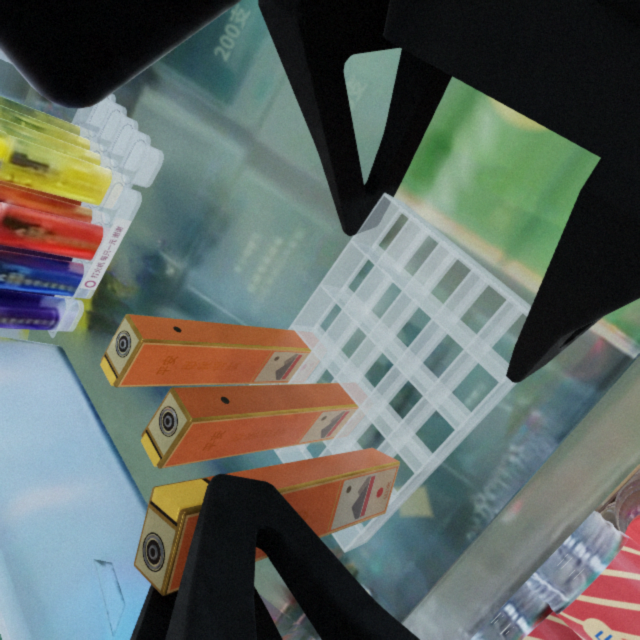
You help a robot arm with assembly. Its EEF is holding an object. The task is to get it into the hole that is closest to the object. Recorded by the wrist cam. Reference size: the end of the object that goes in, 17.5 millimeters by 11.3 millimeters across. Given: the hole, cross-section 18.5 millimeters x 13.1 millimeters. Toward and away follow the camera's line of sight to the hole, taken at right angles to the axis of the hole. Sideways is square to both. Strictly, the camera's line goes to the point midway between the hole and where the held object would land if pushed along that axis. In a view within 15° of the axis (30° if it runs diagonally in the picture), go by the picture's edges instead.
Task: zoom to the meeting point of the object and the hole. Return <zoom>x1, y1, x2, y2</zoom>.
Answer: <zoom>240, 380, 460, 600</zoom>
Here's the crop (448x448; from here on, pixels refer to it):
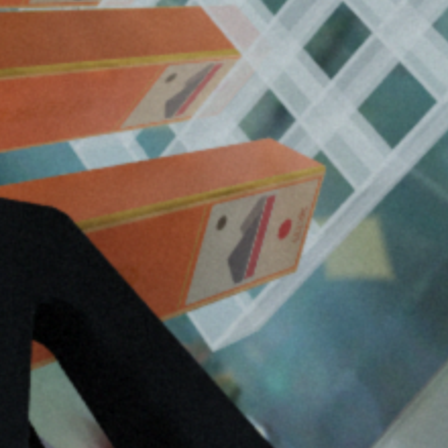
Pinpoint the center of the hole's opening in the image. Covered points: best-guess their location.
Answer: [290, 196]
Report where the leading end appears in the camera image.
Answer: [283, 203]
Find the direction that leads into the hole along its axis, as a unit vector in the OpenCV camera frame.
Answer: [0.60, 0.08, 0.79]
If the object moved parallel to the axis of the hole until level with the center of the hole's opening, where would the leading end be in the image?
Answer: [291, 201]
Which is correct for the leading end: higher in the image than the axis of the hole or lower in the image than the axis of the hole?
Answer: lower
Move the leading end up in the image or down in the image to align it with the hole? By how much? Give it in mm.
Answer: up, 0.7 mm
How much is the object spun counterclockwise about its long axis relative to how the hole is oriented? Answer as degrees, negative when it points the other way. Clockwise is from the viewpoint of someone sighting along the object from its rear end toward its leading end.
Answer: +25
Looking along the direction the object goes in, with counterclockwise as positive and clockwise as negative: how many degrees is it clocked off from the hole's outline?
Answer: 25°
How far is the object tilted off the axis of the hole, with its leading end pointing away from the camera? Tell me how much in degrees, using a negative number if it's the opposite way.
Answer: -1
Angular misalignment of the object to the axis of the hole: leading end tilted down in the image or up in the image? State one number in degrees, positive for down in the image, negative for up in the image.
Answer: +1
